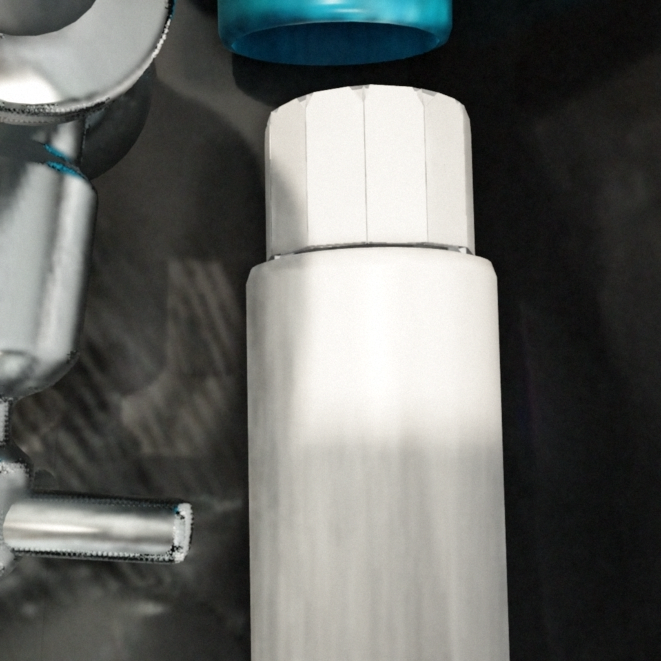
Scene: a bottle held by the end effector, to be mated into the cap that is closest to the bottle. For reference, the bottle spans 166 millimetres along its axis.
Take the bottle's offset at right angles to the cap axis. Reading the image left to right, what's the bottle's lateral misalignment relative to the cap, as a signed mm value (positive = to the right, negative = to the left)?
+5 mm
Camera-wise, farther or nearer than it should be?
Nearer
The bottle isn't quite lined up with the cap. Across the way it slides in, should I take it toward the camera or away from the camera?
away
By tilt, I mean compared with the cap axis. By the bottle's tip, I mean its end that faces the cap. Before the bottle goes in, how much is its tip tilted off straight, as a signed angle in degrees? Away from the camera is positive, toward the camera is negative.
+15°
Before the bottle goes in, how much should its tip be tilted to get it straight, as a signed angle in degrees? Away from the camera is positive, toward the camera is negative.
-15°
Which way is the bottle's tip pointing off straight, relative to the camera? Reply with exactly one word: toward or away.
away
